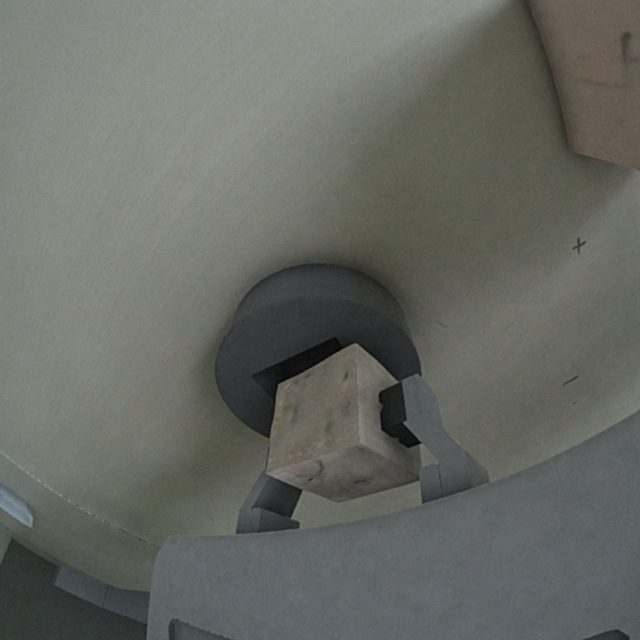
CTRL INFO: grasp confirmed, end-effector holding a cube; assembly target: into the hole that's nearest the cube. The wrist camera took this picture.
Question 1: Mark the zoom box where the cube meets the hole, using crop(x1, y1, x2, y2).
crop(170, 240, 470, 540)
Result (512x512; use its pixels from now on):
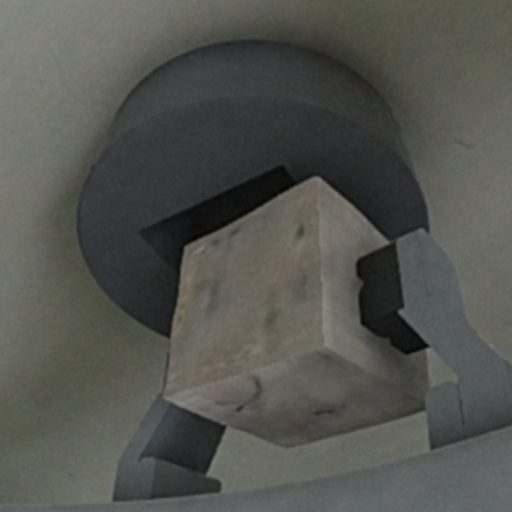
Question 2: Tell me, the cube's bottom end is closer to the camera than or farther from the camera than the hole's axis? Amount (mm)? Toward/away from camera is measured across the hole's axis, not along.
8.5 mm closer
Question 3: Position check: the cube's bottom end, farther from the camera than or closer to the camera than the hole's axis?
closer
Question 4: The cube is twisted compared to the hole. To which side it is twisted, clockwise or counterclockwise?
Counterclockwise
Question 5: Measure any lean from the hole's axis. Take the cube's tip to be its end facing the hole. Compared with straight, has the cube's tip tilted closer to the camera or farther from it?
Closer to the camera.
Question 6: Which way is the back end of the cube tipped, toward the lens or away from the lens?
Away from the lens
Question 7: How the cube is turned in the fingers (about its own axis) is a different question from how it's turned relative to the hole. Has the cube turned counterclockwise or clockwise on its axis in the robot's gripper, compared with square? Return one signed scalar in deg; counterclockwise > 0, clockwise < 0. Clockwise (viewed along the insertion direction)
1
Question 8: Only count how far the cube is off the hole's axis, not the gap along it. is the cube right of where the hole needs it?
yes
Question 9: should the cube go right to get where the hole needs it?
no
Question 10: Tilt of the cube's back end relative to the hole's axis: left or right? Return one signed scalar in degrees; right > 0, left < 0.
-1
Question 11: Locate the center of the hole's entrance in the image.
(251, 255)
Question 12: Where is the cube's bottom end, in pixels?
(300, 254)
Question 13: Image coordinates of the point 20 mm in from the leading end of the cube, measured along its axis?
(301, 325)
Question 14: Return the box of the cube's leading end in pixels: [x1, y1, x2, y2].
[184, 171, 412, 313]
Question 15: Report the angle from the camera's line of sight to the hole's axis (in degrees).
45
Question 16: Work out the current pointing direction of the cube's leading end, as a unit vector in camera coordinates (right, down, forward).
[0.04, -0.66, 0.75]
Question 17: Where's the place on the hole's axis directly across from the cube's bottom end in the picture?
(250, 278)
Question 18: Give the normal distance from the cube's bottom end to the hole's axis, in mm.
15.0
